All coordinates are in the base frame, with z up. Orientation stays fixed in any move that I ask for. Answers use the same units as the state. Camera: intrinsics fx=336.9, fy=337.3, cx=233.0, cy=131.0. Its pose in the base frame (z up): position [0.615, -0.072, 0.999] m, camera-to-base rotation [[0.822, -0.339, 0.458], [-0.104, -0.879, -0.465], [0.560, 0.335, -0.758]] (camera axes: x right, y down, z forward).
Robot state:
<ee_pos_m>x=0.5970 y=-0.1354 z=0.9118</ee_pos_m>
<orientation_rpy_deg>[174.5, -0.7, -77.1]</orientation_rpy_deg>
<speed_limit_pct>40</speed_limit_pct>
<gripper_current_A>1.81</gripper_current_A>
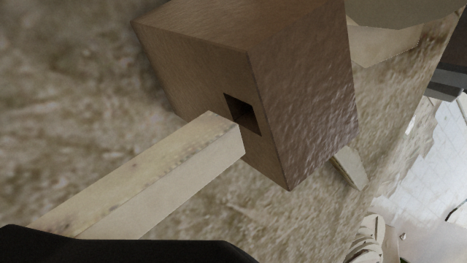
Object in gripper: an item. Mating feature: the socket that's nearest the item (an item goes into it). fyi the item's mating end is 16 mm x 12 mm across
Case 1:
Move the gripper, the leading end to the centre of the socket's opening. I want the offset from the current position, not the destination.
x=0.0088 y=0.0013 z=-0.0042
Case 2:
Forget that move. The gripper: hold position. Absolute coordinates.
x=0.5970 y=-0.1354 z=0.9118
